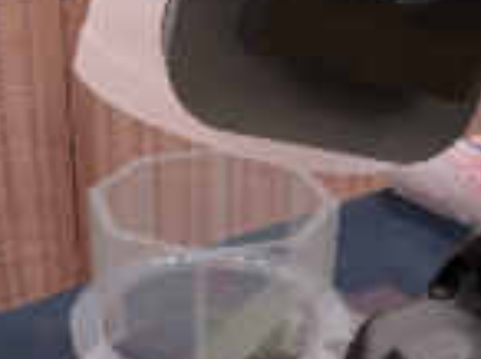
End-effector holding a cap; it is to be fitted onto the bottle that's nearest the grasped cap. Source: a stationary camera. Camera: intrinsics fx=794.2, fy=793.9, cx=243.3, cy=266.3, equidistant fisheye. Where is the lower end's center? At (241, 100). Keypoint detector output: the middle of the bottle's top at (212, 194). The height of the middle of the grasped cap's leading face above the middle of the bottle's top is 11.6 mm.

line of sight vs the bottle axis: 65°
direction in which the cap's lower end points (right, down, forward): [-0.28, 0.85, 0.44]
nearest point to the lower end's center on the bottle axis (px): (214, 88)
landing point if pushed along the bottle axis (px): (237, 211)

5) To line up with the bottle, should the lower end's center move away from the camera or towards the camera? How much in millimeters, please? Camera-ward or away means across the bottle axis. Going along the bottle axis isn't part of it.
away, 3.7 mm

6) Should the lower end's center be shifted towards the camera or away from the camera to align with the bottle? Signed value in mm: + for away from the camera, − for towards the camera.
+3.7

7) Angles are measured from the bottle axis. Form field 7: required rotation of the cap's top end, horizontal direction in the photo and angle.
Left, 14°

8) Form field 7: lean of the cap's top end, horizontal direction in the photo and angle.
Right, 14°

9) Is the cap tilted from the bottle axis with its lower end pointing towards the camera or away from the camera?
towards
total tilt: 14°
